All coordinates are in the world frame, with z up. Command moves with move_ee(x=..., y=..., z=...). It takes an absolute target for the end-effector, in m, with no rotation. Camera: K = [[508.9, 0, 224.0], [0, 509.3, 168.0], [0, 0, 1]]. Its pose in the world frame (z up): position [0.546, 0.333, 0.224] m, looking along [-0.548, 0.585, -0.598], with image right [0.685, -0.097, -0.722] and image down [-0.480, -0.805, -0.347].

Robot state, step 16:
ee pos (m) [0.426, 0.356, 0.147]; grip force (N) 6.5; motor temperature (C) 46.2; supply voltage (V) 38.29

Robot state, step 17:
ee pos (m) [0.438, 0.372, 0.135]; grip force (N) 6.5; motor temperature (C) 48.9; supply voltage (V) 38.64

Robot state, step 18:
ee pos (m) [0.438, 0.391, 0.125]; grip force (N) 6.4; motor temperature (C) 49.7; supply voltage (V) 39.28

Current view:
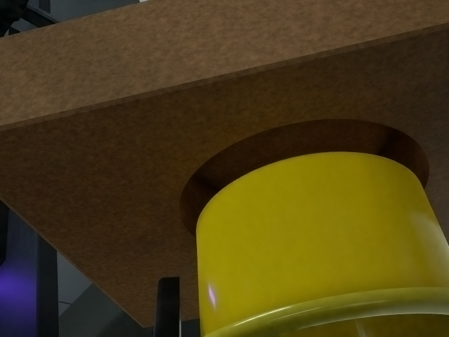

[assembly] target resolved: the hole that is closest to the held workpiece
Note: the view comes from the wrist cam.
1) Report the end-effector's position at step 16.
[0.426, 0.356, 0.147]
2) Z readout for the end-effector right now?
0.125 m
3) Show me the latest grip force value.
6.4 N
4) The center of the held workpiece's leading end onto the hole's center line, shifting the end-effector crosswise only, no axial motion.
move_ee(x=0.440, y=0.391, z=0.128)
